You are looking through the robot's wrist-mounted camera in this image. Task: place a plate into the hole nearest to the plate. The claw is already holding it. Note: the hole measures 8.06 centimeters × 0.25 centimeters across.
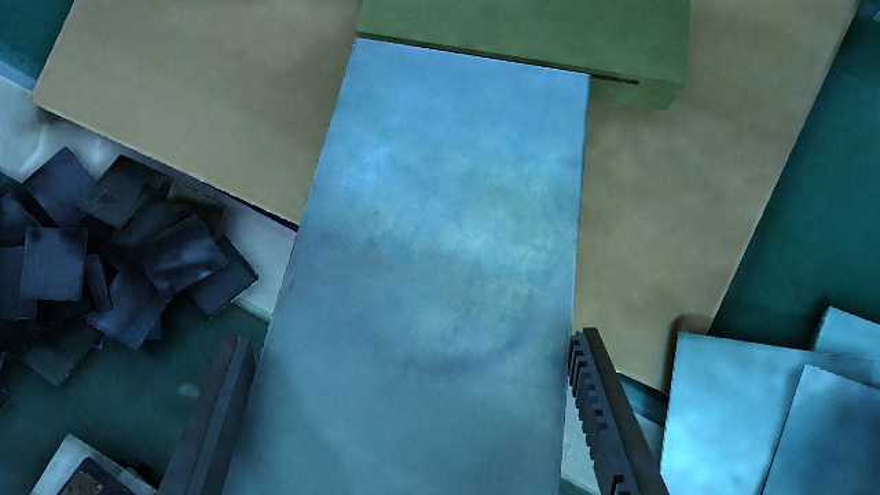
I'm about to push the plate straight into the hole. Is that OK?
Not yet. Swing the plate's rear end 8° to the far side, pivoting on its leading end. Shift the plate 17 mm right and 5 mm to the far side. Then slide it straight in.
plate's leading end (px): (472, 56)
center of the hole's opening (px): (521, 64)
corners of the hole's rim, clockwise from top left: (405, 43), (640, 80), (637, 85), (405, 48)
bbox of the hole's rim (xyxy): [405, 43, 640, 85]
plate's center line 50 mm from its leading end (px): (449, 180)
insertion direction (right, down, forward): [0.17, -0.93, 0.34]
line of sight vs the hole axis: 54°
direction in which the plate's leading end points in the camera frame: [0.16, -0.87, 0.46]
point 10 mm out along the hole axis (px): (517, 89)
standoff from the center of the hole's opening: 3 mm
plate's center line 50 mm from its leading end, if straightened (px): (448, 191)
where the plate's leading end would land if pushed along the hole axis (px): (474, 48)
